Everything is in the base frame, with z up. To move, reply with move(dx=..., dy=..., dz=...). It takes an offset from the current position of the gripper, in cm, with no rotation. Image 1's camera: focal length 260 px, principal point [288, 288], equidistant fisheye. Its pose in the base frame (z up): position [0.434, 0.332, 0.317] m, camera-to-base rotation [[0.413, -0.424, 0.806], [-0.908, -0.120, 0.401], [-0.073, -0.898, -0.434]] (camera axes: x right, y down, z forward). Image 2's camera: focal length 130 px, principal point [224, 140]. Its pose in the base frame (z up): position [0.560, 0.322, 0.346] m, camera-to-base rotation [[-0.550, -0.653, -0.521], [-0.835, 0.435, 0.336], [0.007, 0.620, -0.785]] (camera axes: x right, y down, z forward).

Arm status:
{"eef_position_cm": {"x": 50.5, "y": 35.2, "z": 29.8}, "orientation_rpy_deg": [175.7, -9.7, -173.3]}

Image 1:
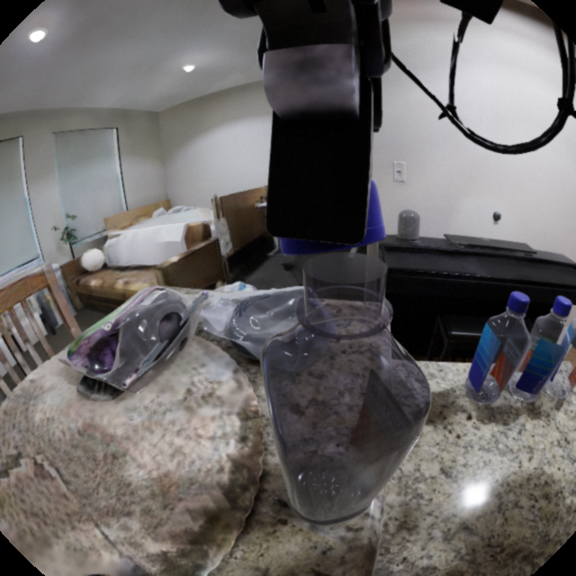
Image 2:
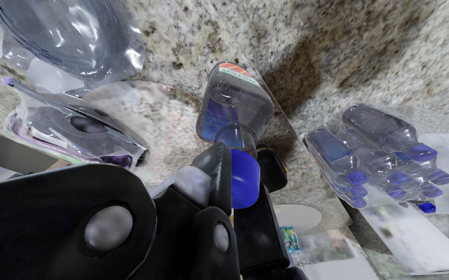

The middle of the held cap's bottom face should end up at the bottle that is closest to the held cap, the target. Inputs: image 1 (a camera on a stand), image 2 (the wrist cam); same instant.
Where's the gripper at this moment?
{"x": 50.5, "y": 35.2, "z": 29.8}
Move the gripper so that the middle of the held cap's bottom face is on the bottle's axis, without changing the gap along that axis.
move(dx=0.1, dy=-0.3, dz=0.0)
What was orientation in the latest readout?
[175.7, -9.7, -173.3]
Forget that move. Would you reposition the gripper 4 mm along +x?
move(dx=0.4, dy=0.0, dz=0.0)
